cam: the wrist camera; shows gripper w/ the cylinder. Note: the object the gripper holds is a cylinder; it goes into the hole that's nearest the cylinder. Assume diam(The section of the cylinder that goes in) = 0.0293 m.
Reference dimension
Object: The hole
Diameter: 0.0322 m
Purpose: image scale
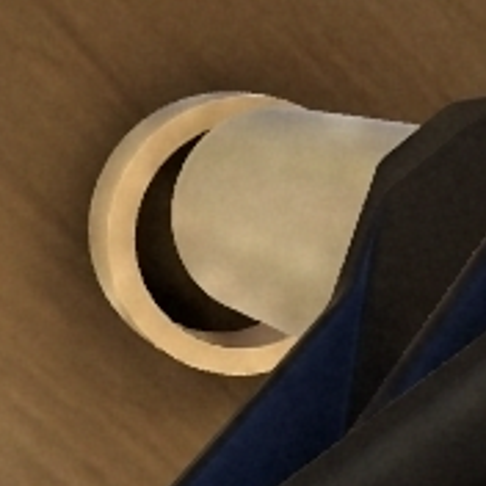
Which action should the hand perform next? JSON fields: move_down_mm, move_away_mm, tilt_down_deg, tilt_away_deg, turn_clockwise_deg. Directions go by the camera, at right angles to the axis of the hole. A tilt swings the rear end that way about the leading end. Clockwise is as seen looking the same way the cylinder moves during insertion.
{"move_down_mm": 4.5, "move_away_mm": 0.3, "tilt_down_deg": 1, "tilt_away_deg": -5, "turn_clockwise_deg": 0}
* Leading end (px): [270, 210]
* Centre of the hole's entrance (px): [248, 235]
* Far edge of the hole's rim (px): [349, 272]
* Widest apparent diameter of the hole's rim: 228 px
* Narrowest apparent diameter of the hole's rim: 217 px
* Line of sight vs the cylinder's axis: 22 deg
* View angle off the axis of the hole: 17 deg
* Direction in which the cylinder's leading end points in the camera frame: [-0.44, -0.09, 0.89]
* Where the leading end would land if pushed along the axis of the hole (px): [257, 206]
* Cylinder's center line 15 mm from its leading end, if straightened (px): [302, 220]
